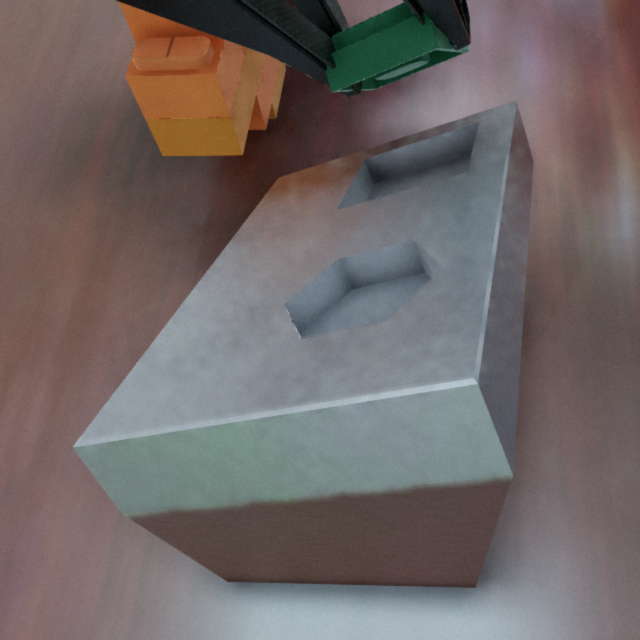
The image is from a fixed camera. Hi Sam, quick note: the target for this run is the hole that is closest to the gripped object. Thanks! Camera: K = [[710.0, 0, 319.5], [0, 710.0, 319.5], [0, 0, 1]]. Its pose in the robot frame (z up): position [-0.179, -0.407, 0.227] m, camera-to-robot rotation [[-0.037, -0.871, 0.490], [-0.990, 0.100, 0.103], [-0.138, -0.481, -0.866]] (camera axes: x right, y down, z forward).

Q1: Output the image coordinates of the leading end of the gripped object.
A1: (402, 71)
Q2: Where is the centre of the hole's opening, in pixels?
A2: (410, 164)
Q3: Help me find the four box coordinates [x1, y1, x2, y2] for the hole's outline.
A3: [336, 122, 479, 210]
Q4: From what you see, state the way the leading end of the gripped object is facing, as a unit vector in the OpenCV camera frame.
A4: [0.32, 0.93, 0.17]
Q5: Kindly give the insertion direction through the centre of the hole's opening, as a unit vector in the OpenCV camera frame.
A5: [0.39, 0.81, 0.44]
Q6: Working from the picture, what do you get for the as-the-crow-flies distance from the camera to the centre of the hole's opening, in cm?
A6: 20.1 cm
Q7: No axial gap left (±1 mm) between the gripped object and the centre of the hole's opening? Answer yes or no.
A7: No
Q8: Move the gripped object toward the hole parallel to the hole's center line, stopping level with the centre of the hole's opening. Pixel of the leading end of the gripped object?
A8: (426, 139)
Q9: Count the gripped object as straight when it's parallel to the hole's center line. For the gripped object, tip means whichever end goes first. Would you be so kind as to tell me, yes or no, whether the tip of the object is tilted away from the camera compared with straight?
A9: No
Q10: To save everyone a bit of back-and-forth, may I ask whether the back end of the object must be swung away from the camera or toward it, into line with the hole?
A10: Toward
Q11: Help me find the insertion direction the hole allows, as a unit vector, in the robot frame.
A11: [-0.50, -0.26, -0.83]
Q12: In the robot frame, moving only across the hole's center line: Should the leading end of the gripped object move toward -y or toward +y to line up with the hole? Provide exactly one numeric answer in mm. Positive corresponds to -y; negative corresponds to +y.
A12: -6.1
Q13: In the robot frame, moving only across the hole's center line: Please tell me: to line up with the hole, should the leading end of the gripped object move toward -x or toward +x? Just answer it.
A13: -x
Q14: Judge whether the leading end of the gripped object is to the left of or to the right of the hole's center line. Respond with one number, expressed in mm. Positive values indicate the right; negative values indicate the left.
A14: 6.7
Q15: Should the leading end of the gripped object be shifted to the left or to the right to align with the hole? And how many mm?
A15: Left, 6.7 mm
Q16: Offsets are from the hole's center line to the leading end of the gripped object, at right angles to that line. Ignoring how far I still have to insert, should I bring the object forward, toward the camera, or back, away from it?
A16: I should bring it forward.
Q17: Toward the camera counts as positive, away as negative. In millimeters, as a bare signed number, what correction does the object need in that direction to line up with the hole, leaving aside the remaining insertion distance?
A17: 15.8
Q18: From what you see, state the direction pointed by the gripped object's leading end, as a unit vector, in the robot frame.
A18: [-0.74, -0.20, -0.64]
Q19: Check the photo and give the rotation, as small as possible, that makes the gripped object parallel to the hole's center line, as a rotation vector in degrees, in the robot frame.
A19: [0, -17, 5]
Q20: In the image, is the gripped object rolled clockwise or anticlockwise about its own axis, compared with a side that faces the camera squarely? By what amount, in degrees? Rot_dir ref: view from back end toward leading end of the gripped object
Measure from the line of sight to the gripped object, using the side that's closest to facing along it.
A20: Clockwise, 18°
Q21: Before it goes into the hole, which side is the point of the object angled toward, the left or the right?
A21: It's angled toward the left.
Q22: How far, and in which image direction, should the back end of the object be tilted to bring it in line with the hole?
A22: 3° to the left
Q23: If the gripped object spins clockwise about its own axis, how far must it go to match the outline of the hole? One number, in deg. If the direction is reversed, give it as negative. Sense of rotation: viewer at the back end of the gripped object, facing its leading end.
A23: -4
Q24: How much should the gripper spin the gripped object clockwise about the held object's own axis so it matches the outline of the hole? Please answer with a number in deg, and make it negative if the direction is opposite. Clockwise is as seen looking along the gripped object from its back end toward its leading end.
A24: -4
